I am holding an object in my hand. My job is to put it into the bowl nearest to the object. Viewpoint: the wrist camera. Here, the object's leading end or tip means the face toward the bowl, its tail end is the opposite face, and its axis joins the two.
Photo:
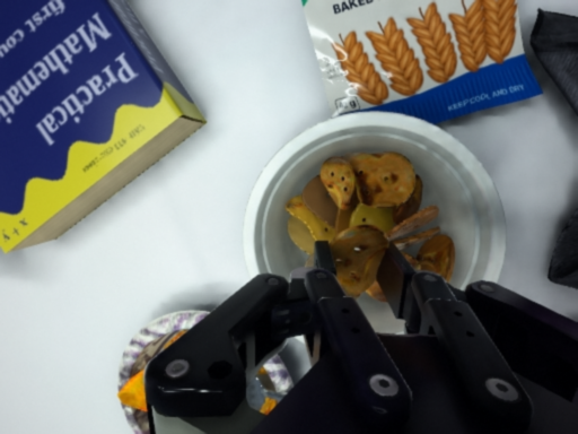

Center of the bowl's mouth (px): (366, 245)
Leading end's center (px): (351, 260)
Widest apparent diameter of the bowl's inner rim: 239 px
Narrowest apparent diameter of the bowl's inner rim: 226 px
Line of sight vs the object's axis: 51°
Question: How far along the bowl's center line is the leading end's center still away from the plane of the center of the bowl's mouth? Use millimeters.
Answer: Unclear from nearly end-on: about 15 to 36 mm. A look from the side would help.
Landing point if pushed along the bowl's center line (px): (349, 246)
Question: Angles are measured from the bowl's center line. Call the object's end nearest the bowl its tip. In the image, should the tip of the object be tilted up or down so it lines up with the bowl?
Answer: down
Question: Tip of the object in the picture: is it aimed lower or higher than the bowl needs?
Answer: higher
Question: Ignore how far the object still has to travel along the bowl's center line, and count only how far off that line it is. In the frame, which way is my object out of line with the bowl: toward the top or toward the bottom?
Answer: bottom
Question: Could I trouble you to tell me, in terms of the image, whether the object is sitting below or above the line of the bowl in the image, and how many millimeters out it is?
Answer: Below, 1 mm
